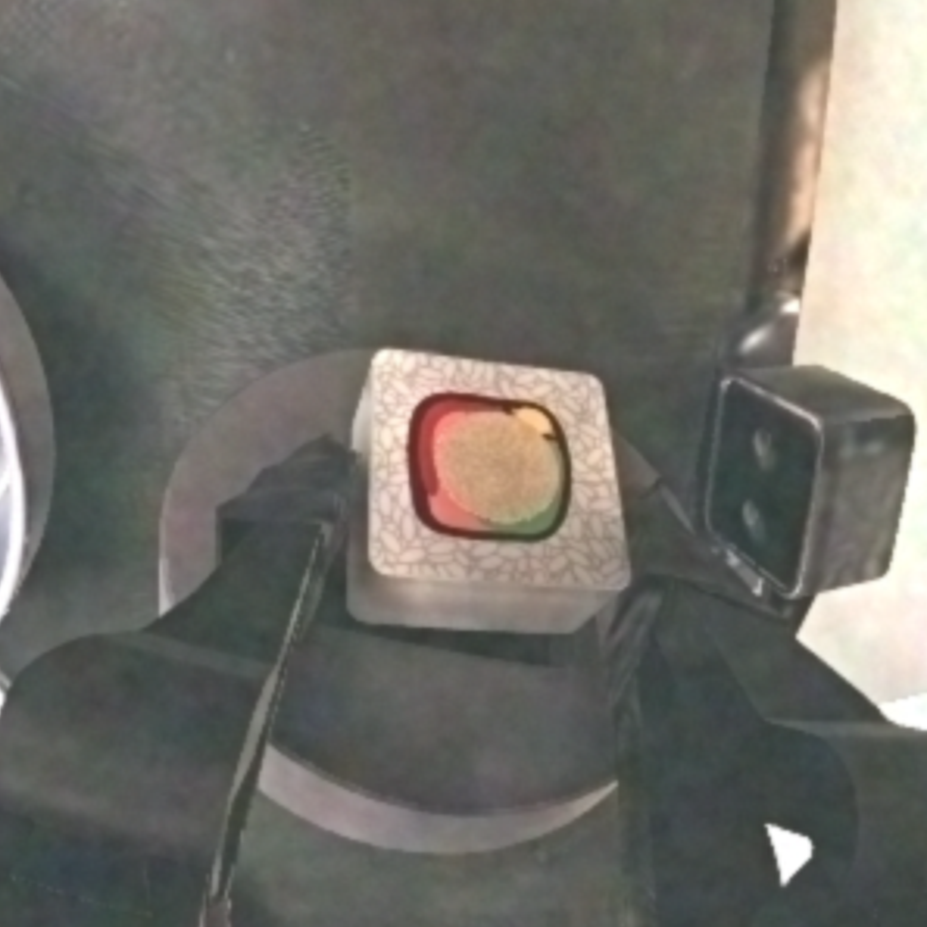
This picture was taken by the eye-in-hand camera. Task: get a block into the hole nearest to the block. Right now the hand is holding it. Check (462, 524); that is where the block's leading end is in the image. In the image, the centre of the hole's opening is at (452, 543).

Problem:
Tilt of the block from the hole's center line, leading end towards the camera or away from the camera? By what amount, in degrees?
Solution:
away, 10.7 degrees
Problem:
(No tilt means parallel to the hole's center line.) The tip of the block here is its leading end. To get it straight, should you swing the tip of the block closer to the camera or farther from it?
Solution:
closer
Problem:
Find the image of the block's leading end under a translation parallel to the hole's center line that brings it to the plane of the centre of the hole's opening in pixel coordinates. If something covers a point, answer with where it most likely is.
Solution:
(453, 543)
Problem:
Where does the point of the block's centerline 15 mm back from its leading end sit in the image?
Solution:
(486, 484)
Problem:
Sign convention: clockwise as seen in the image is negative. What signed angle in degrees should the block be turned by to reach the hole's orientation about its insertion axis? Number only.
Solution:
-7.8
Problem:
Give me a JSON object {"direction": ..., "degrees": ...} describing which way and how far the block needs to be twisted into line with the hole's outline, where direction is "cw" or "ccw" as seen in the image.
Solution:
{"direction": "cw", "degrees": 7.8}
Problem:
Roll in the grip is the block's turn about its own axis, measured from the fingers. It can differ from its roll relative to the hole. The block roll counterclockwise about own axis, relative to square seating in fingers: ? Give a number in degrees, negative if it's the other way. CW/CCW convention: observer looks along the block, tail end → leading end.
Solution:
8.5
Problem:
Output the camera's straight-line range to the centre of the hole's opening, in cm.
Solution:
15.6 cm
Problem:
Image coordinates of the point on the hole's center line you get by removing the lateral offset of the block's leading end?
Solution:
(460, 524)
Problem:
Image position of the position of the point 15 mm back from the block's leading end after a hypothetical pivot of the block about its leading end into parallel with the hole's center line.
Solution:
(487, 468)
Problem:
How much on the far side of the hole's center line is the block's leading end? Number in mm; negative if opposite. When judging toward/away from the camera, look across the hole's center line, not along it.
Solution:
0
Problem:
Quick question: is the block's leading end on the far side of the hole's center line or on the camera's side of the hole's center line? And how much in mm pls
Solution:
0 mm
